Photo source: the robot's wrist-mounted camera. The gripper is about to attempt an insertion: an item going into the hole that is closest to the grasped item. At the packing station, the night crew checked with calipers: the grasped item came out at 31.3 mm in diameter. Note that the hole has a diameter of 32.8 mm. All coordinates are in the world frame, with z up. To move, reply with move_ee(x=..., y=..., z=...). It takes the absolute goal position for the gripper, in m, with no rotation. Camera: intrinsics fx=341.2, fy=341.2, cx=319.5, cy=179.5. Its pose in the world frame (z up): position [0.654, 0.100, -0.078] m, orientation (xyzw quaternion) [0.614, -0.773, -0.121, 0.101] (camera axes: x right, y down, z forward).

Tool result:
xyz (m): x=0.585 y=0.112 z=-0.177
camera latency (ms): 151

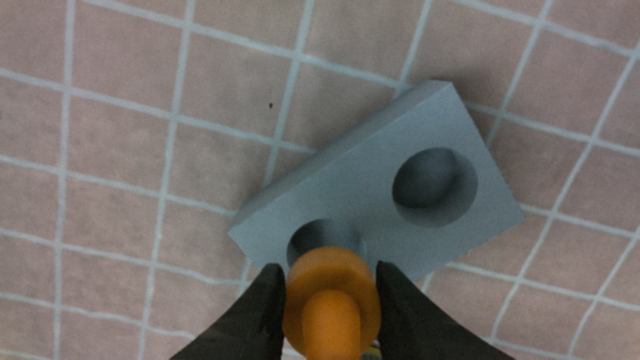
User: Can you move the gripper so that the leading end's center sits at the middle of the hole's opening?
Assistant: move_ee(x=0.586, y=0.112, z=-0.199)
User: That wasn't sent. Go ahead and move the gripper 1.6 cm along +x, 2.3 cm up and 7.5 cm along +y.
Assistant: move_ee(x=0.601, y=0.187, z=-0.154)
